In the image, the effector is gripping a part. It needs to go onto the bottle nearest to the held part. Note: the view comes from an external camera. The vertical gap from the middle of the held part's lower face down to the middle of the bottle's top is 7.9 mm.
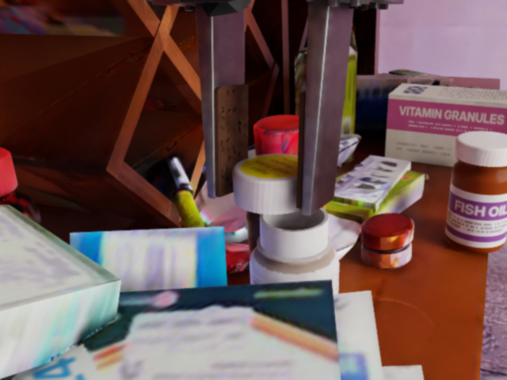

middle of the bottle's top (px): (293,215)
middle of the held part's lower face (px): (275,197)
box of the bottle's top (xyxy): [259, 201, 328, 231]
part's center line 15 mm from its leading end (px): (274,166)
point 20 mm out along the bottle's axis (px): (293,174)

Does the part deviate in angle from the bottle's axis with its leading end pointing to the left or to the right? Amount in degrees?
right, 0.5°

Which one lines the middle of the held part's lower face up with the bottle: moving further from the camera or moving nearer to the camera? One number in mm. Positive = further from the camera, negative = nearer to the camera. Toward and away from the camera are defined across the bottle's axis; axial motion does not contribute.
-3.2

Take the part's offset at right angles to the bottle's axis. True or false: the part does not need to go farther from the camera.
True
